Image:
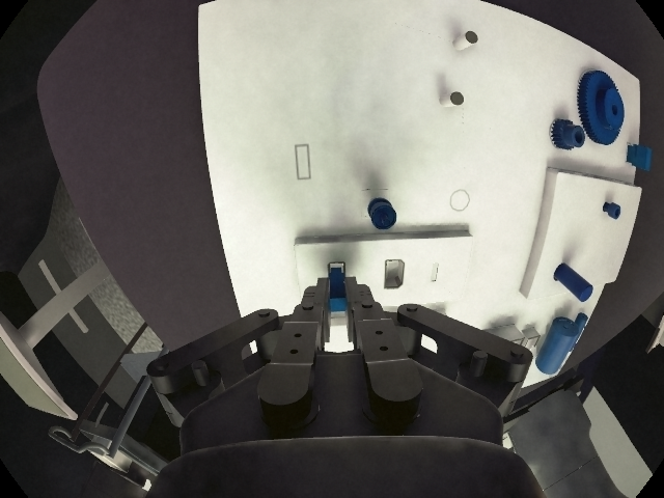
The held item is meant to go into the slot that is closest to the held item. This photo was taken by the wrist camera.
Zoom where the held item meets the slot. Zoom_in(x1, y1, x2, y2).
zoom_in(280, 250, 390, 360)
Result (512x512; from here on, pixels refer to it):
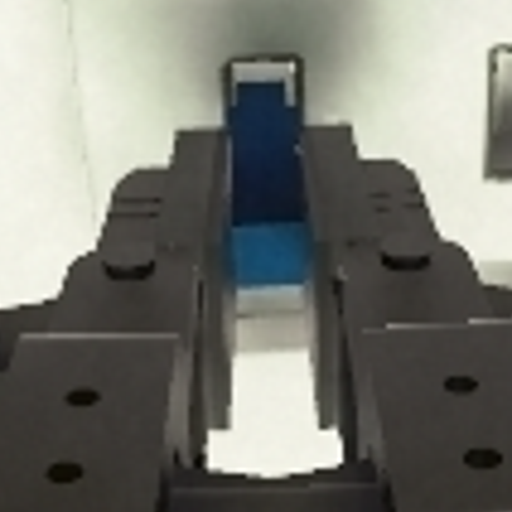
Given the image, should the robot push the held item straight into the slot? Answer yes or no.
Yes. It's lined up and straight, so guide it straight in.
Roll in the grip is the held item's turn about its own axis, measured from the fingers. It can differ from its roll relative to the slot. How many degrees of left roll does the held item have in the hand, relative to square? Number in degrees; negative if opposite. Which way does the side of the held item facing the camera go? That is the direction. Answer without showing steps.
3
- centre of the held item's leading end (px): (266,136)
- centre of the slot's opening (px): (266,127)
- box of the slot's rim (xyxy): [230, 60, 299, 190]
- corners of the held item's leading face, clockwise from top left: (236,81), (285,77), (294,187), (248,191)
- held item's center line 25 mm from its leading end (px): (272,251)
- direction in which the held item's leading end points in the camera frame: [-0.01, -0.45, 0.89]
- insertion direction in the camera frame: [-0.01, -0.43, 0.90]
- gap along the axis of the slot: 2 mm
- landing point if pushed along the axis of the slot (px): (266,127)
